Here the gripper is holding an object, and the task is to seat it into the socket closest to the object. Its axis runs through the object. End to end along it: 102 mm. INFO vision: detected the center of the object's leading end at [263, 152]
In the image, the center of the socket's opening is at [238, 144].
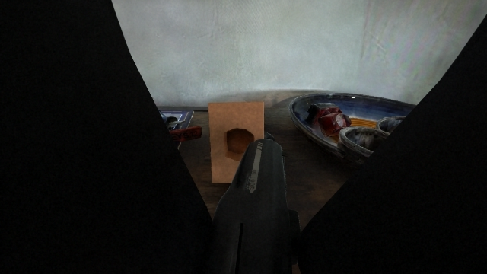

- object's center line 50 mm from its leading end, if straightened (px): [273, 178]
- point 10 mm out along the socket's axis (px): [237, 146]
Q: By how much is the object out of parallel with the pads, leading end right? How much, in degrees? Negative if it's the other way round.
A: 4
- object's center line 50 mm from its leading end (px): [258, 202]
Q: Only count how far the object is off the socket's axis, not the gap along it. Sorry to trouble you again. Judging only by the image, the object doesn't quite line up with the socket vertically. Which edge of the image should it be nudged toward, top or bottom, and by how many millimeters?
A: Top, 1 mm
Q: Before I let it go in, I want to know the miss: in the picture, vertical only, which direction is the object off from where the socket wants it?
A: Down
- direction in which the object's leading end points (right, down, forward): [0.16, -0.46, 0.87]
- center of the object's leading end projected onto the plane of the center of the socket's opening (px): [261, 146]
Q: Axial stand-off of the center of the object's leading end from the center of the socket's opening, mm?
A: Unclear from nearly end-on: roughly 13 to 30 mm. A side view would help.
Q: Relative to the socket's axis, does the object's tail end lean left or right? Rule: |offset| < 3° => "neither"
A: left
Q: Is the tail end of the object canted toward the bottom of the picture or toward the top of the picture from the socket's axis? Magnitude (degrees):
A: down, 18°
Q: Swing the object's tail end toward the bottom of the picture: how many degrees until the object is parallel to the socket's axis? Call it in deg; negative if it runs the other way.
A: -18
